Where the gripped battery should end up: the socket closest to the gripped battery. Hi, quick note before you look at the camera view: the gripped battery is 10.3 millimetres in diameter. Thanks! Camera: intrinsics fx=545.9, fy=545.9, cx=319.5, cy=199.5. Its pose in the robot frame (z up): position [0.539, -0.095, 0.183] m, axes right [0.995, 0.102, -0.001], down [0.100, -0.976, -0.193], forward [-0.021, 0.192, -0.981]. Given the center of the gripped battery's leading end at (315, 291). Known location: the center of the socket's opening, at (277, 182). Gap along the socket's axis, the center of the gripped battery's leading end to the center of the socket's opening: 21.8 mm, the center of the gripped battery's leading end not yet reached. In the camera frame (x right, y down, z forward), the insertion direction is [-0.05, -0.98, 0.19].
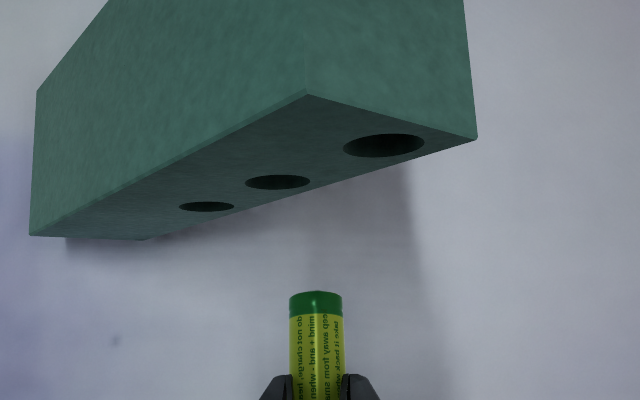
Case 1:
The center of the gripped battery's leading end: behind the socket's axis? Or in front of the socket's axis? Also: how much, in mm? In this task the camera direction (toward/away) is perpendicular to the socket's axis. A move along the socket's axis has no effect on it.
0.4 mm in front

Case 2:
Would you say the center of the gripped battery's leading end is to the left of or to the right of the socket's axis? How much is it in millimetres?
6.5 mm right

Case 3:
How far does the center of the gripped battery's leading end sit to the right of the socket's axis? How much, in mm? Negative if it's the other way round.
+6.5

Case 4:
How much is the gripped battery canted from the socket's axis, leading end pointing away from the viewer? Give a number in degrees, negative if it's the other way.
+13.7

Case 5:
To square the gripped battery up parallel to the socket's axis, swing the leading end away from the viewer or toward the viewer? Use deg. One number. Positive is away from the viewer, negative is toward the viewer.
-13.7

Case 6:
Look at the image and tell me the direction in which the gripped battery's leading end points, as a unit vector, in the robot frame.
[-0.13, 0.96, -0.24]

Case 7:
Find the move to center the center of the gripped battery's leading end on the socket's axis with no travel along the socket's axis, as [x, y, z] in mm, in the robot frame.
[-6.5, -1.0, -0.1]

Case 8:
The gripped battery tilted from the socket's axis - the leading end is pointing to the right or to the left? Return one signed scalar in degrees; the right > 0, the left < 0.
+1.6

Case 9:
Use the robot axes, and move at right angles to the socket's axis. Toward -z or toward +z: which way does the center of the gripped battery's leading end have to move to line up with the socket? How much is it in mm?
0.1 mm -z
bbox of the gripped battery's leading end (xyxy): [288, 284, 342, 298]
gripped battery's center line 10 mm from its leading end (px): (316, 345)
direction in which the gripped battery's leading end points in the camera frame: [-0.03, -0.91, 0.42]
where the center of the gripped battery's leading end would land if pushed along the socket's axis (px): (310, 180)
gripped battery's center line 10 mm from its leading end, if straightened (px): (317, 345)
